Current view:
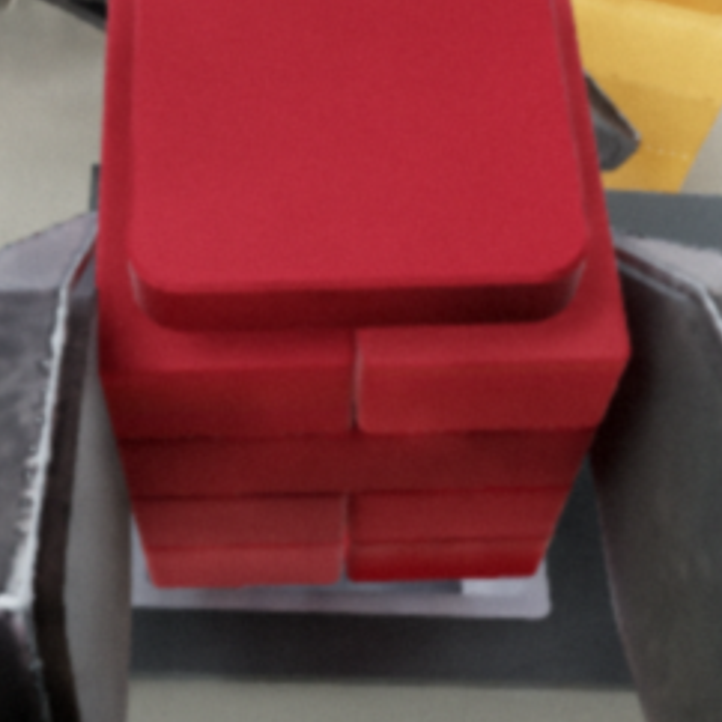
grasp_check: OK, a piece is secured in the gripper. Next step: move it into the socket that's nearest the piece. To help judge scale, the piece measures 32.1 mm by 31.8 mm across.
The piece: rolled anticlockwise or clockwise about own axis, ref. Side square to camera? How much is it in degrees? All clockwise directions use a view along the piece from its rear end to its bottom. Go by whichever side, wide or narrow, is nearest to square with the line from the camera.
Anticlockwise, 5 degrees
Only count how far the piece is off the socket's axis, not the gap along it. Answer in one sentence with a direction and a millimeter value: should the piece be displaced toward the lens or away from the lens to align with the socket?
It should be displaced 2.4 mm away from the lens.
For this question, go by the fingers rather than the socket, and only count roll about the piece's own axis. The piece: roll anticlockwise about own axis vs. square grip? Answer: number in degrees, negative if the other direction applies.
+1
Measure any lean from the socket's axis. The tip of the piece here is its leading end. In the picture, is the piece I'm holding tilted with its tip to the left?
No
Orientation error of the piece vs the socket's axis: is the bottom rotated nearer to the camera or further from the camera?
Further
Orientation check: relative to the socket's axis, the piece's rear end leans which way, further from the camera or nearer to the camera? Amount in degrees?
Nearer, 5 degrees
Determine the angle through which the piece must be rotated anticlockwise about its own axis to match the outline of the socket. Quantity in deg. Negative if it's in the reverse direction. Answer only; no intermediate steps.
-1
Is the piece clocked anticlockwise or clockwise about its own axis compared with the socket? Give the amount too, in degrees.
Anticlockwise, 1 degree
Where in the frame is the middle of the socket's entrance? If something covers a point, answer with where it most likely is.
[330, 423]
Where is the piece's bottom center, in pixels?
[334, 413]
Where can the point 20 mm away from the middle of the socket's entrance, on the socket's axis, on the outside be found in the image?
[361, 301]
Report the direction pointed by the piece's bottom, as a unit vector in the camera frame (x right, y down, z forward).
[0.03, 0.49, 0.87]
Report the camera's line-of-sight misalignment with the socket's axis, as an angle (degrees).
31 degrees
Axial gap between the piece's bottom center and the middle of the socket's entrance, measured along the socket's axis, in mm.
6.0 mm
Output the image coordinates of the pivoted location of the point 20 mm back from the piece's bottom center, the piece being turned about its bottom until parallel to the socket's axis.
[368, 282]
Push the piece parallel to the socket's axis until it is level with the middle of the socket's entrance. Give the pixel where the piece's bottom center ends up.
[326, 446]
